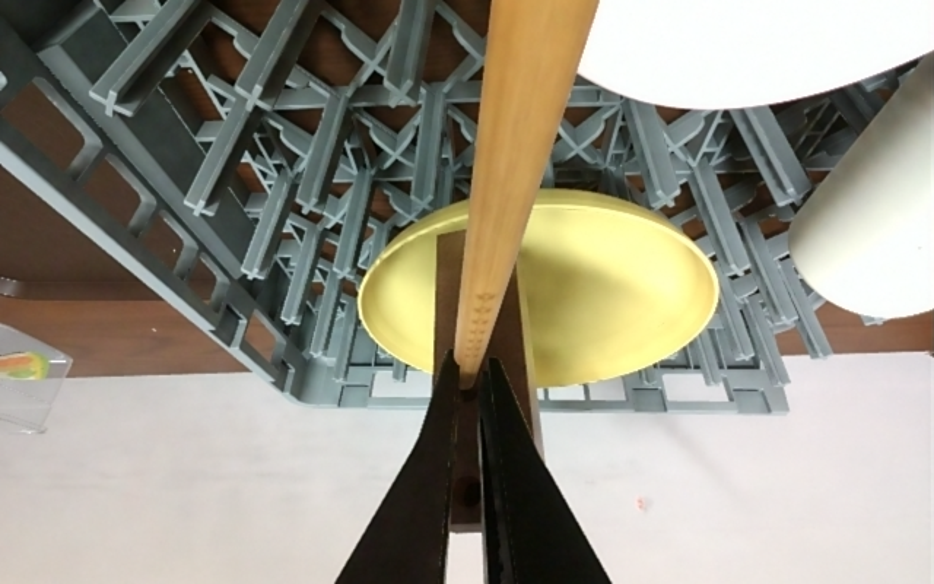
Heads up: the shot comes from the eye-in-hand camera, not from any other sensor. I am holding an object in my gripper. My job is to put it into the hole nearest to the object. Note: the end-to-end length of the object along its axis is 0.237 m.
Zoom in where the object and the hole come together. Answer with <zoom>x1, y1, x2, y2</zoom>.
<zoom>410, 290, 560, 440</zoom>
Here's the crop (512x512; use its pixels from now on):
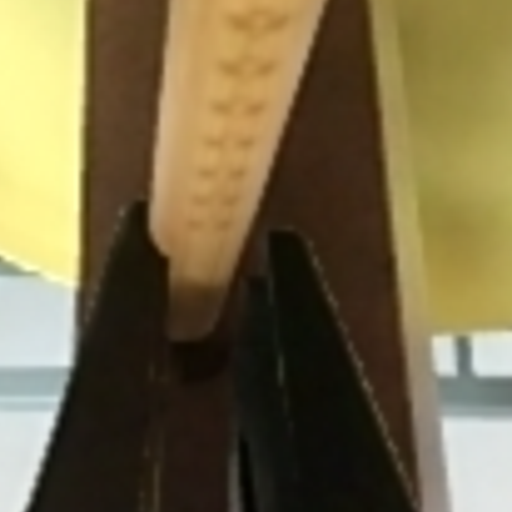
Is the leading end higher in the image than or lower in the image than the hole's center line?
lower
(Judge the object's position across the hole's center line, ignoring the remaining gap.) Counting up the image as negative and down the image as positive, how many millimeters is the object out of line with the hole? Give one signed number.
+3 mm
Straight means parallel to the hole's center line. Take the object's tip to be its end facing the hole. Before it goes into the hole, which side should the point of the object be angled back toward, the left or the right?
It should be angled back toward the right.
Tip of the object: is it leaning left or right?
Left.
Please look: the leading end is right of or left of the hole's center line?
right
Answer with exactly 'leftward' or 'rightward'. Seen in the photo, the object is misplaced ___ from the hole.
rightward
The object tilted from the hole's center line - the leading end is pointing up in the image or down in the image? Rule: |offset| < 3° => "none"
up
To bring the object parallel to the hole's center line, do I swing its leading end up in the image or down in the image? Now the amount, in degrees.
9° down
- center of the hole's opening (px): (190, 341)
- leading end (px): (180, 305)
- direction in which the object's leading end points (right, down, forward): [-0.06, 0.42, 0.91]
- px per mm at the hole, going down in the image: 9.1
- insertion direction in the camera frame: [0.26, 0.54, 0.80]
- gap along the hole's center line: 18 mm
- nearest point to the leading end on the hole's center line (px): (142, 277)
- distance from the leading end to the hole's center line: 5 mm
